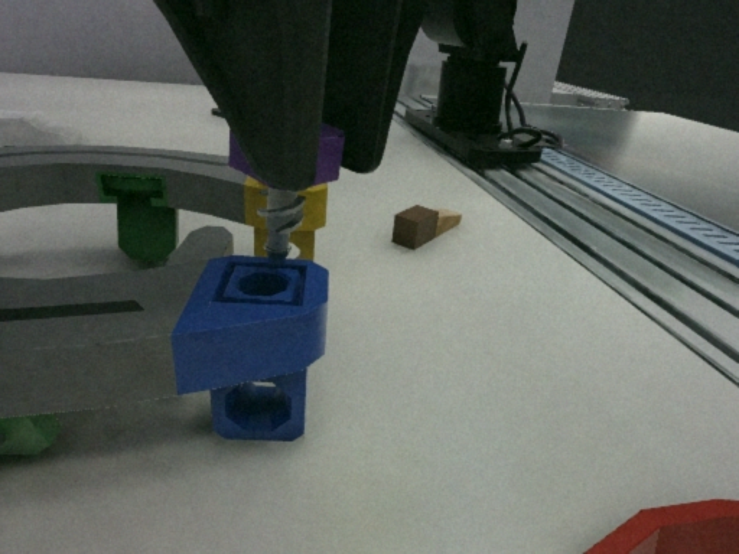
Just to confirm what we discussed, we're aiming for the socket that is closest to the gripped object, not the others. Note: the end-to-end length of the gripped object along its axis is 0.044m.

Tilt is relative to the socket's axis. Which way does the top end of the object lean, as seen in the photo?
Right
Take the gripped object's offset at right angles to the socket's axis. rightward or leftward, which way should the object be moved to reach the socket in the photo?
leftward
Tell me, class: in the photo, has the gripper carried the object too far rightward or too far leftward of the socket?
It has carried it too far rightward.
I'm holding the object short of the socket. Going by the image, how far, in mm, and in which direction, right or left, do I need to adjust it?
3.5 mm, left
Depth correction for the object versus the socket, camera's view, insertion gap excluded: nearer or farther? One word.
nearer
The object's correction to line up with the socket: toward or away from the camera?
Toward
